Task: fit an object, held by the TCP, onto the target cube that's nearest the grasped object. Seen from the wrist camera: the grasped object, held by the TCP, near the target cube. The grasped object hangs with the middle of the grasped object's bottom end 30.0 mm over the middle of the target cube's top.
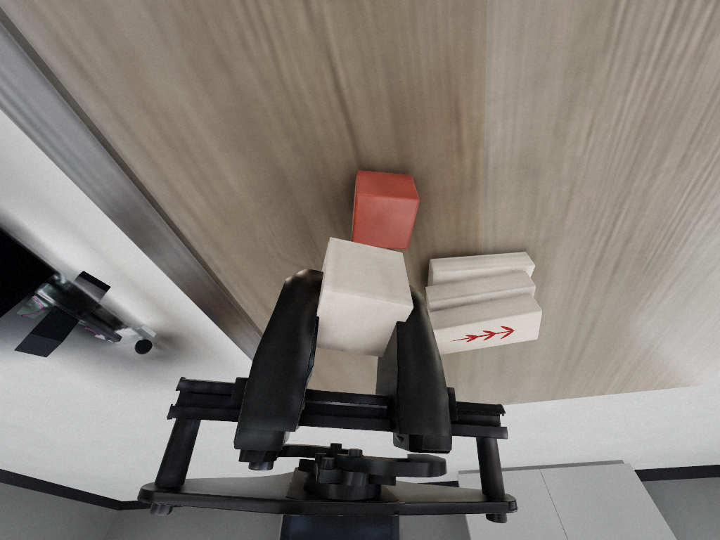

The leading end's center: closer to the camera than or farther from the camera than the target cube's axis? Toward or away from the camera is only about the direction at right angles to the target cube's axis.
farther
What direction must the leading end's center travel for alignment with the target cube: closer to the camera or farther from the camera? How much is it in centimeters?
closer, 0.34 cm
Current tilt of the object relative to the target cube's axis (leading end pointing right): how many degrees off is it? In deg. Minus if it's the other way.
-0.7
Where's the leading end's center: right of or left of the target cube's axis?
left
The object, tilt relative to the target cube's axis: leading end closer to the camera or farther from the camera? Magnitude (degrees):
farther, 1.0°
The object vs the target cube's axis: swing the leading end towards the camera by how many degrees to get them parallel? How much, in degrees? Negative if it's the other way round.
1.0
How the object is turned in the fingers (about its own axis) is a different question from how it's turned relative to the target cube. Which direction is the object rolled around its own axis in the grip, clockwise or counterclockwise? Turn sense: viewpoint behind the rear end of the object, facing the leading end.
clockwise
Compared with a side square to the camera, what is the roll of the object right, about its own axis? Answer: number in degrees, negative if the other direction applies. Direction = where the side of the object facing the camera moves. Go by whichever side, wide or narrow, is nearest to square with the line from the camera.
14.9
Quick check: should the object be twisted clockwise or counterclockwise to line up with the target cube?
counterclockwise
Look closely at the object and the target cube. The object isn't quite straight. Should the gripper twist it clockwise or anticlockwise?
anticlockwise
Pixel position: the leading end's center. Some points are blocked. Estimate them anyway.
(357, 272)
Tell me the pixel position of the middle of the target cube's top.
(383, 224)
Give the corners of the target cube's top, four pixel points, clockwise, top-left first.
(355, 193), (420, 199), (407, 250), (351, 246)
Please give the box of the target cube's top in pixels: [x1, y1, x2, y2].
[351, 193, 420, 250]
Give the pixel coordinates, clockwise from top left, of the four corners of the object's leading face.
(329, 236), (402, 252), (380, 302), (317, 290)
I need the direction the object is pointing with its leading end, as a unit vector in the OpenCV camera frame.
[-0.01, -0.64, 0.77]
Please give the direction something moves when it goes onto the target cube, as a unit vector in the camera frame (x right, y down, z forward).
[0.00, -0.66, 0.75]
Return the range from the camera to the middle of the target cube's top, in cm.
13.7 cm
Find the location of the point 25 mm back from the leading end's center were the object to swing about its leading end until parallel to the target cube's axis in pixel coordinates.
(356, 321)
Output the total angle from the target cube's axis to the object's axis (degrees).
1.2°
